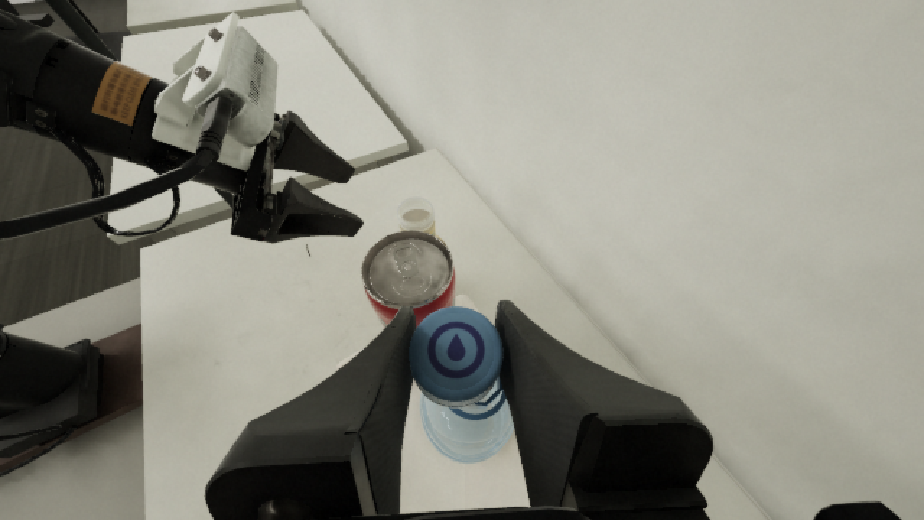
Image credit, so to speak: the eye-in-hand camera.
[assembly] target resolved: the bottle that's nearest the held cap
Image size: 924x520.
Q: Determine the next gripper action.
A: Shift the held cap 9.1 mm right and 1.5 mm up in the image. Then slide it straight on.
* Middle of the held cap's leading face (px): (455, 359)
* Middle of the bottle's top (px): (475, 375)
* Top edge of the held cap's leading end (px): (456, 318)
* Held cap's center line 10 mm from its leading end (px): (456, 351)
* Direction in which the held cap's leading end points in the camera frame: [-0.03, 0.55, 0.83]
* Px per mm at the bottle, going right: 2.2
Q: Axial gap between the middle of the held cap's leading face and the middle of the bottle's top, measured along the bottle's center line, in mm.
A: Can't tell exactly when looking along the axis: roughly 28 to 43 mm. A look from the side would settle it.
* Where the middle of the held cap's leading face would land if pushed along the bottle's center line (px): (455, 379)
